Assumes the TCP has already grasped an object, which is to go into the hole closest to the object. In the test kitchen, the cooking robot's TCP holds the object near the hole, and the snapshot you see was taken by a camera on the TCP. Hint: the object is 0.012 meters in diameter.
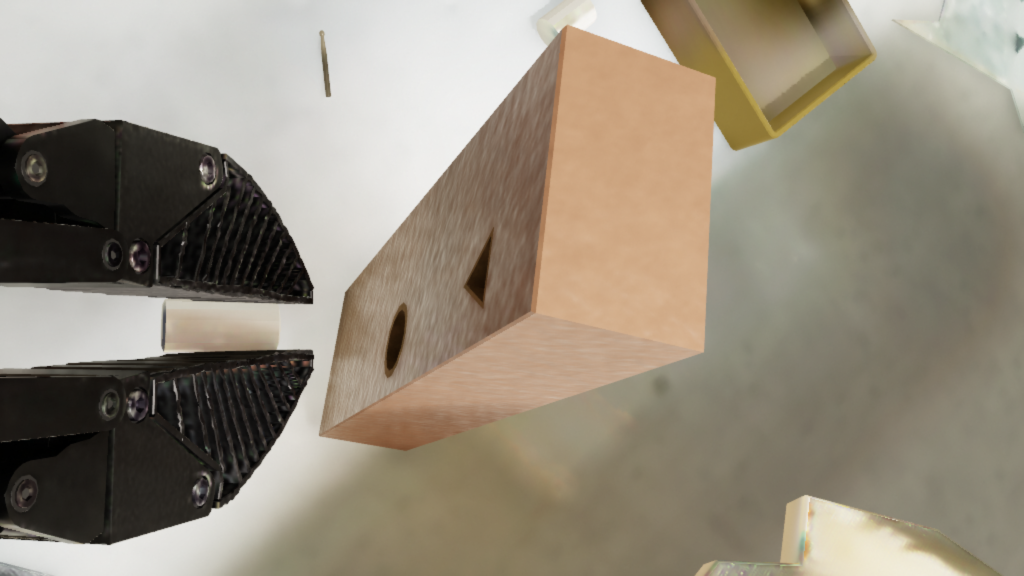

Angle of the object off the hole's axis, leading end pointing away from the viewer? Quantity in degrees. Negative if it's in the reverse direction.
+5
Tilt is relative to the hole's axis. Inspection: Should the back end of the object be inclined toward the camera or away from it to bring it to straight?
The back end should be inclined 5° away from the camera.
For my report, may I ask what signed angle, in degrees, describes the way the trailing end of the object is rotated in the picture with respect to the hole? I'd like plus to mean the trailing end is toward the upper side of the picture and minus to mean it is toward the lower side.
-11°
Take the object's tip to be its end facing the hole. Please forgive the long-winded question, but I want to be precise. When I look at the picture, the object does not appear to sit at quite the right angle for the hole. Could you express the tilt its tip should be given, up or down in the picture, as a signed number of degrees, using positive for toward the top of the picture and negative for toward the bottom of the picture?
-11°
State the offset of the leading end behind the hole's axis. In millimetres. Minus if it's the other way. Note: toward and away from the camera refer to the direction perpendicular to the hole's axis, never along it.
+9.5
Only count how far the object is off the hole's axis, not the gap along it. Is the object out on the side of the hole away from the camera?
Yes
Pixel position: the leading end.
[277, 326]
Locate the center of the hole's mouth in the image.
[395, 340]
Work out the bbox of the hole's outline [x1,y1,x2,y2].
[386, 309, 405, 370]
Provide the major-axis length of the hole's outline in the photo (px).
62 px
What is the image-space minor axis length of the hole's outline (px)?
13 px
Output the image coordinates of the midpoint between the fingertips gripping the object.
[262, 326]
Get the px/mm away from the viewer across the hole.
0.9
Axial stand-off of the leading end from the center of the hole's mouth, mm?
26.3 mm
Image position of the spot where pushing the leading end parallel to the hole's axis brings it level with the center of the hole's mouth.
[385, 348]
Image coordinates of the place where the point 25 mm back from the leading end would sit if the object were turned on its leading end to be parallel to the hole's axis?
[165, 303]
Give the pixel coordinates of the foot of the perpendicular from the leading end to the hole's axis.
[283, 316]
